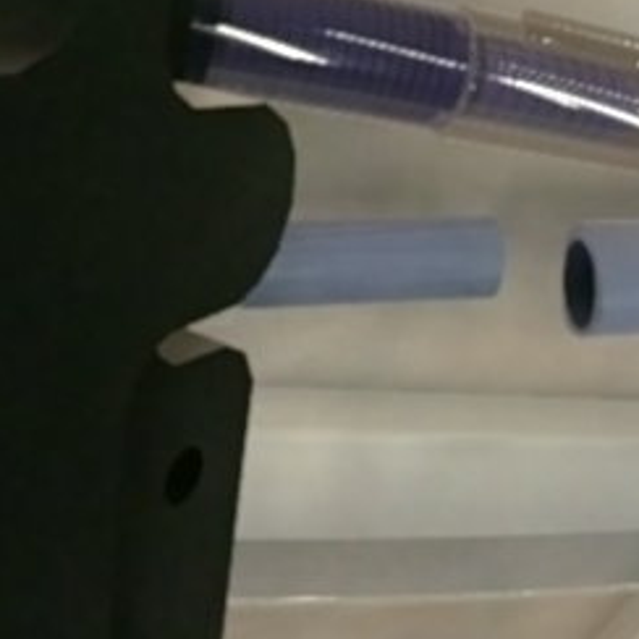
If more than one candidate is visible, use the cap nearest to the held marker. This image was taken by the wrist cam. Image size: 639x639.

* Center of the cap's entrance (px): [579, 284]
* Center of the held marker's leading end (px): [487, 256]
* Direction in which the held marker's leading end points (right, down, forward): [0.97, -0.04, 0.25]
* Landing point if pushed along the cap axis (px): [572, 253]
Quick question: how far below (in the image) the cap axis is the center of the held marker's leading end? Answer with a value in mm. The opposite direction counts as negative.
-3.5
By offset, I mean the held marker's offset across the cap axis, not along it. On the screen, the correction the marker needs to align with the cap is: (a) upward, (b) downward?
(b) downward
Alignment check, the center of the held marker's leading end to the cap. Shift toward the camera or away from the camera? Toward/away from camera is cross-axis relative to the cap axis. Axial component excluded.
Toward
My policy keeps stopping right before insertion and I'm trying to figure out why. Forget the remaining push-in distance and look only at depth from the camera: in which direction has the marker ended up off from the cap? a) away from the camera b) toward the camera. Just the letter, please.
a
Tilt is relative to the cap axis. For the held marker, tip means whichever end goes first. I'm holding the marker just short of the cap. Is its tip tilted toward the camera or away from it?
Away from the camera.
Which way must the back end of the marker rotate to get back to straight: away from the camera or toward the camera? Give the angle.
Away from the camera, 7°
